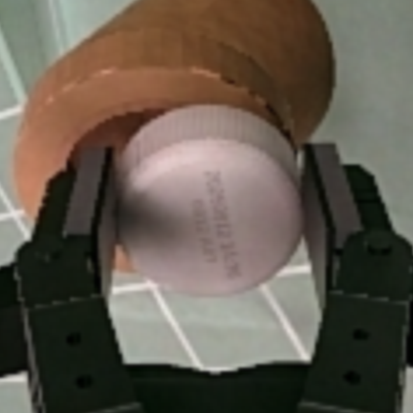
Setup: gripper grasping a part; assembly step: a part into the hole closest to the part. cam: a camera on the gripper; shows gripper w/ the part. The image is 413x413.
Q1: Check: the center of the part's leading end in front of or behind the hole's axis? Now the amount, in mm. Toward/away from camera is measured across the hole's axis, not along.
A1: In front, 5.1 mm
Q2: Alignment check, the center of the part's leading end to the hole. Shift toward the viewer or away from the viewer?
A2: Away
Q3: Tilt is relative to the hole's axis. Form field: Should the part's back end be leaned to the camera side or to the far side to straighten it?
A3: The back end should be leaned 8.2° to the far side.
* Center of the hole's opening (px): (156, 180)
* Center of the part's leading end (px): (207, 182)
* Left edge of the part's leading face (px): (116, 182)
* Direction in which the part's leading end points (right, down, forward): [0.00, -0.42, 0.91]
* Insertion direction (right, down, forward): [0.00, -0.55, 0.84]
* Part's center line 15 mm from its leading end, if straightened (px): (210, 232)
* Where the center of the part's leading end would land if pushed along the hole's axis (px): (207, 163)
